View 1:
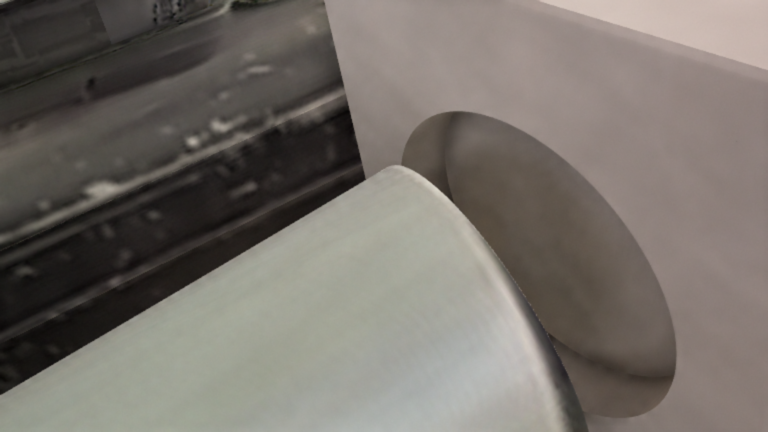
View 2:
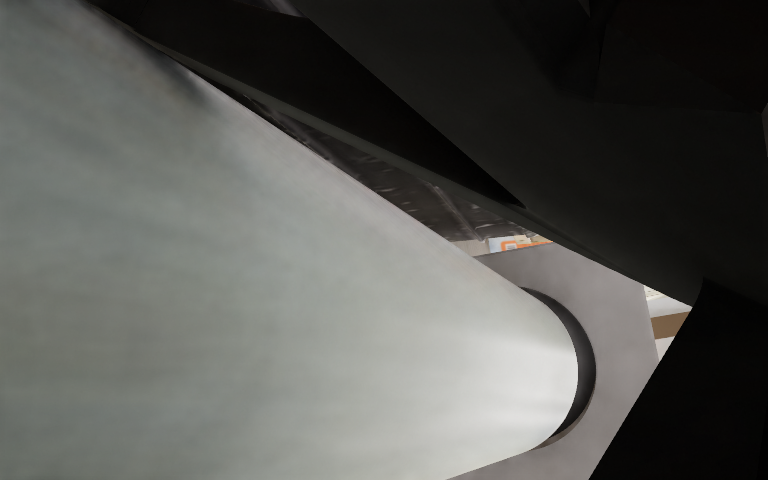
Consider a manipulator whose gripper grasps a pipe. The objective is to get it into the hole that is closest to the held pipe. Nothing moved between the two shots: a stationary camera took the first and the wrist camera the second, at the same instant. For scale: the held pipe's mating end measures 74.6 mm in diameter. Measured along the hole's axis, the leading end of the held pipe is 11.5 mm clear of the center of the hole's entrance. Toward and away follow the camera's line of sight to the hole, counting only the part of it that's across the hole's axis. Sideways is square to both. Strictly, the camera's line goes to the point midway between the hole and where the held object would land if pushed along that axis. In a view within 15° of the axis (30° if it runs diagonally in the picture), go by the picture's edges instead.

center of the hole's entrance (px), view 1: (519, 271)
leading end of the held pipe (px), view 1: (477, 318)
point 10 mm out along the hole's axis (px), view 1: (486, 298)
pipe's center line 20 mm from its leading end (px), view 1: (398, 369)
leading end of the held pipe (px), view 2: (490, 368)
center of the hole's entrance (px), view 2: (508, 367)
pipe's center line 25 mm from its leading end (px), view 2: (473, 366)
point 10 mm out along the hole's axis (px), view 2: (505, 370)
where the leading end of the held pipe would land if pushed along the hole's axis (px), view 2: (494, 365)
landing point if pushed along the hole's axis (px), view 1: (514, 287)
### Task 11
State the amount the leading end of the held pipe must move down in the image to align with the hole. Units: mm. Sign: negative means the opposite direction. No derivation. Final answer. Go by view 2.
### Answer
0.9
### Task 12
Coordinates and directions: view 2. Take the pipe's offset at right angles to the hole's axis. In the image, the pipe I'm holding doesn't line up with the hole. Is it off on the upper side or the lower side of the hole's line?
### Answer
upper
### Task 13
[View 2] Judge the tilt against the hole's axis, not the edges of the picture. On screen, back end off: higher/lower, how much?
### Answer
Higher, 9°
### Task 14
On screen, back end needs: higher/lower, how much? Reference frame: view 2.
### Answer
Lower, 9°
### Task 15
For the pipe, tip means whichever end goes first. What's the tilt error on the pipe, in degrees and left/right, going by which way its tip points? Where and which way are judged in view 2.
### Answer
7° right
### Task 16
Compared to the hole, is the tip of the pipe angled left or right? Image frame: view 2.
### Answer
Right.
